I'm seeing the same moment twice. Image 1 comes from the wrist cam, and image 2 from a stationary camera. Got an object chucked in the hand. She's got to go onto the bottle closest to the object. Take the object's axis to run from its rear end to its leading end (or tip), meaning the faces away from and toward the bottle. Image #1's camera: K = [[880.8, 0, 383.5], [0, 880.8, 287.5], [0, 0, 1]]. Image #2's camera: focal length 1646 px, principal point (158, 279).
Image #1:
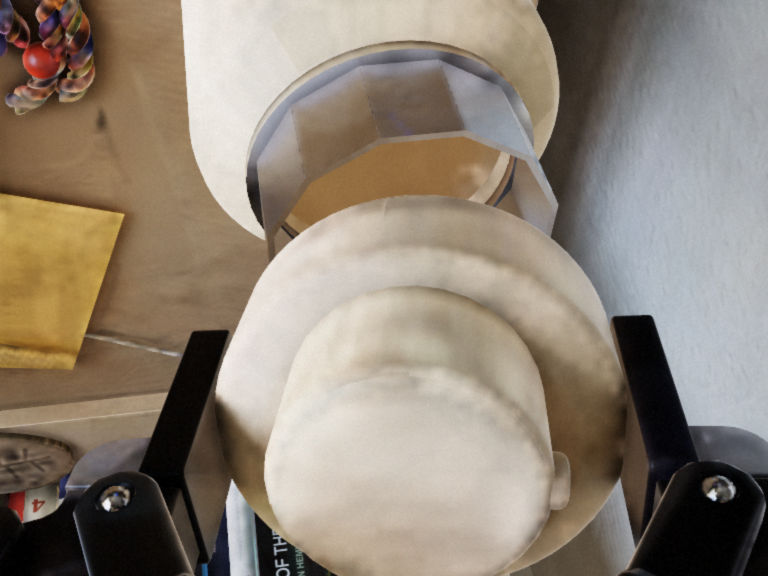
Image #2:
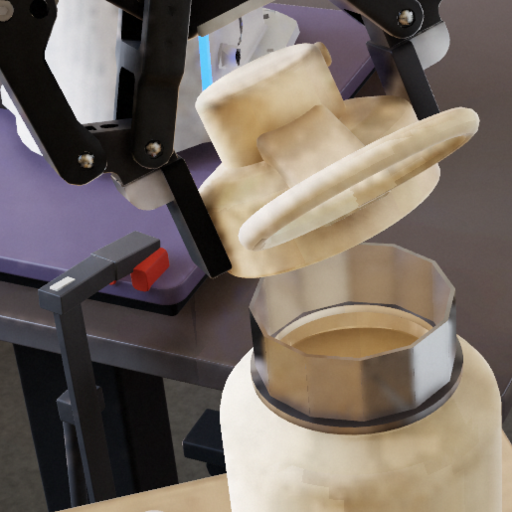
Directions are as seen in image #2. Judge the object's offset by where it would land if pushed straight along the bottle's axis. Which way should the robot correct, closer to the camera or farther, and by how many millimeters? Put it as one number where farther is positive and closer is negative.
+1.4 mm
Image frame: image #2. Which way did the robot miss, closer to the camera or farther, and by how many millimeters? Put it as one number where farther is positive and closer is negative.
-1.4 mm
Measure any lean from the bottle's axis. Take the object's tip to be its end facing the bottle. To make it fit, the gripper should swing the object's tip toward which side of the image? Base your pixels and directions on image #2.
Left
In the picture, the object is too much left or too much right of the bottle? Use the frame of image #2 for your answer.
Too much left
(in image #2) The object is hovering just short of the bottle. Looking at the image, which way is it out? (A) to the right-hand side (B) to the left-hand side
B
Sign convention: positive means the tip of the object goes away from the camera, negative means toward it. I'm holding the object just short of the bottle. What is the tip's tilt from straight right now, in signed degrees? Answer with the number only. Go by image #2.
-15
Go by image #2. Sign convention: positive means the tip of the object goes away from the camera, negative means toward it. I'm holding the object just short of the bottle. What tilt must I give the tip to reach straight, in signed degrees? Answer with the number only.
15
